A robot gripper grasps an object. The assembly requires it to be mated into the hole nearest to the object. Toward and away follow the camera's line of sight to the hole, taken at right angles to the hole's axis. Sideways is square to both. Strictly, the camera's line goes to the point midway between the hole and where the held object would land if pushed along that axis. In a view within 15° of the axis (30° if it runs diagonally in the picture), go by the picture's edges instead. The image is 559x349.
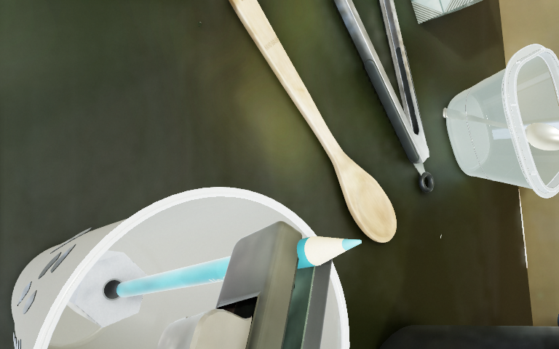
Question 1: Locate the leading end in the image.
(123, 289)
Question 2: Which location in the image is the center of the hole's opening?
(113, 289)
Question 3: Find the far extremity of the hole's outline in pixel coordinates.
(121, 292)
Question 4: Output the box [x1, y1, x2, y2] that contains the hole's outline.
[103, 280, 122, 298]
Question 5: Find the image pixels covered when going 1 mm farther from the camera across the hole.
2.0
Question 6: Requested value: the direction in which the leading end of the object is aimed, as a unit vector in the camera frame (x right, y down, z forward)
[-0.61, 0.27, 0.75]
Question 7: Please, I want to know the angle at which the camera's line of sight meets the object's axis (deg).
19°
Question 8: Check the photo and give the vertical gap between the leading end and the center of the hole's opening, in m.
0.0090 m
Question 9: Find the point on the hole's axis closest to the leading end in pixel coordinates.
(119, 291)
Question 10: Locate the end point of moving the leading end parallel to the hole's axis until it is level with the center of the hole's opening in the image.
(117, 287)
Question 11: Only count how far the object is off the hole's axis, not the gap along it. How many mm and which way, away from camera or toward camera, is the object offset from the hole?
1.4 mm away from the camera.
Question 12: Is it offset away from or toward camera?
Away
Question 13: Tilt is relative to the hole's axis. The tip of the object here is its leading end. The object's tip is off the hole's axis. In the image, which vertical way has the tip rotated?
Down
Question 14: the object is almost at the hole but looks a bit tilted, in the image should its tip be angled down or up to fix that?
its tip should be angled up.
